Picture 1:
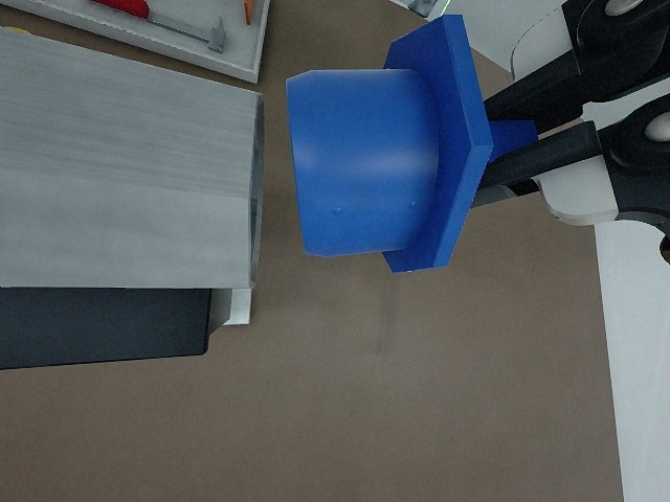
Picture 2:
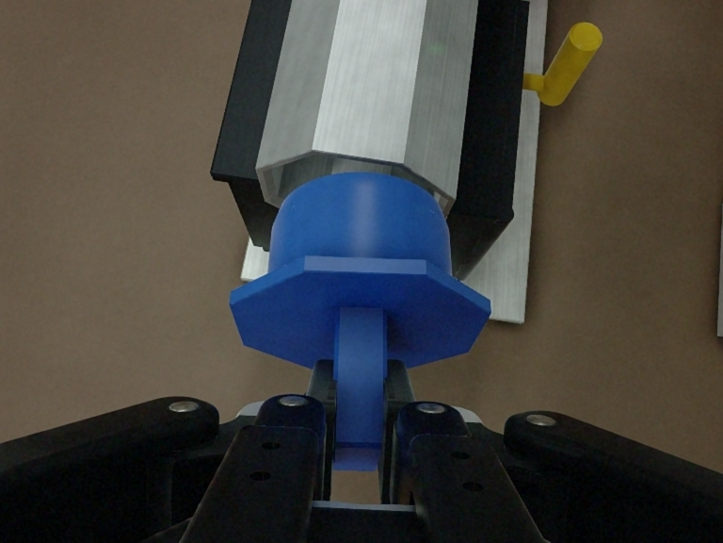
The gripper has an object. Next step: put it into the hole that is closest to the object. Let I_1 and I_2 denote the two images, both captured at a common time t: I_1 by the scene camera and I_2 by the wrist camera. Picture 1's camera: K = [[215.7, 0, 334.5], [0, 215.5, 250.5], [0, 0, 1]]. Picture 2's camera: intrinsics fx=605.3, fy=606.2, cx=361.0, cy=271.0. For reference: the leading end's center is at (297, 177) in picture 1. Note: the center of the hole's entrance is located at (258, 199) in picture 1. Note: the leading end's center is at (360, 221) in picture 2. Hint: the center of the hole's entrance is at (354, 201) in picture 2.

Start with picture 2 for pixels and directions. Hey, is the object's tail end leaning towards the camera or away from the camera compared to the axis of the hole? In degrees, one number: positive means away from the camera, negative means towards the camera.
-12
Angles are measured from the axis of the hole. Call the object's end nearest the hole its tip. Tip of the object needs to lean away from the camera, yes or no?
No
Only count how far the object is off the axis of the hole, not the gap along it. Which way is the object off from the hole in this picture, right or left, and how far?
Right, 2.9 mm
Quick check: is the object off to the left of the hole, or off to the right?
It's off to the right.
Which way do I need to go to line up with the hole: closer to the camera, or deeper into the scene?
Deeper into the scene.
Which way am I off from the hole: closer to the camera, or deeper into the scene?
Closer to the camera.
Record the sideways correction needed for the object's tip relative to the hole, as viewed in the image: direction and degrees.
Right, 7°
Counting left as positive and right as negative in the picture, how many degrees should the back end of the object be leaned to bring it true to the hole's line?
7°
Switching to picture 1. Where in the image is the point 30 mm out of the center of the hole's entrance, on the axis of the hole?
(344, 209)
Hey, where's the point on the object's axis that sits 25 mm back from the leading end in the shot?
(379, 172)
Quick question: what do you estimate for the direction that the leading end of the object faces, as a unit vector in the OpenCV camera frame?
[-0.99, 0.10, -0.11]
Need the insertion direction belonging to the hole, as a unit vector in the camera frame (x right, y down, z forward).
[-0.95, -0.06, -0.29]
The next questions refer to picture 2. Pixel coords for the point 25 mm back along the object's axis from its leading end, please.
(359, 302)
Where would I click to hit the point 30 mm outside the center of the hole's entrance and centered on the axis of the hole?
(338, 295)
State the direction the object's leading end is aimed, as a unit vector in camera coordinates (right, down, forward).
[0.01, -0.88, 0.47]
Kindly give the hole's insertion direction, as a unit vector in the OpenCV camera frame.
[0.15, -0.95, 0.28]
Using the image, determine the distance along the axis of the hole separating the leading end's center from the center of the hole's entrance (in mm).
11.0
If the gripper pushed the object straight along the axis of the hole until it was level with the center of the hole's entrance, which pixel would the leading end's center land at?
(366, 185)
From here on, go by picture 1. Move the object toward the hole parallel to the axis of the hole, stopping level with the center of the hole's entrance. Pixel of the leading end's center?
(258, 171)
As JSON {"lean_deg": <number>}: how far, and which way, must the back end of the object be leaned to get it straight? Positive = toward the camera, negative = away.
{"lean_deg": -8}
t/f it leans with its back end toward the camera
true
